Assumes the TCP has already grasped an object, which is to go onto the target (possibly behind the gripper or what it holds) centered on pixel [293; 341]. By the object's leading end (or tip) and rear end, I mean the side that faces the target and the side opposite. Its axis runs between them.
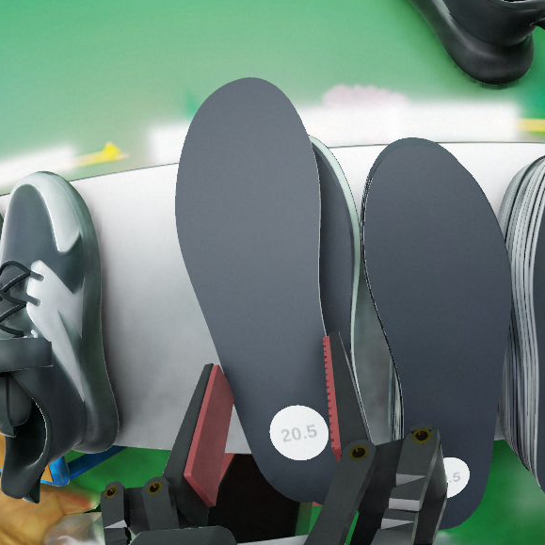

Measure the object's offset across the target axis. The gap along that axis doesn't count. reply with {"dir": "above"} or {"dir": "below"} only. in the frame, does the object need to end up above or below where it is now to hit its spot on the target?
{"dir": "below"}

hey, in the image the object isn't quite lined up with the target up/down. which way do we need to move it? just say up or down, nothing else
down

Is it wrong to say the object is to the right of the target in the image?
Yes

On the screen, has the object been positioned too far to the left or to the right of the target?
It has been positioned too far to the left.

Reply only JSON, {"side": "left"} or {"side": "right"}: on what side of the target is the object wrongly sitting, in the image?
{"side": "left"}

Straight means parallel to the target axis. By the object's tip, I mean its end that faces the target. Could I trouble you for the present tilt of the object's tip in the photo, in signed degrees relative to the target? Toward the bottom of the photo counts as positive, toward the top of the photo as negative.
+7°

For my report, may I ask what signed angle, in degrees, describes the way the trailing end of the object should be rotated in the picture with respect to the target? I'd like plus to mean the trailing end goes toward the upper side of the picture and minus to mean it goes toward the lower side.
-7°

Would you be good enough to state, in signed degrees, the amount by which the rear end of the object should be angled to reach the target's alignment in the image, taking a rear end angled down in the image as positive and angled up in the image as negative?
+7°

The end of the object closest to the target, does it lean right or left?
It leans right.
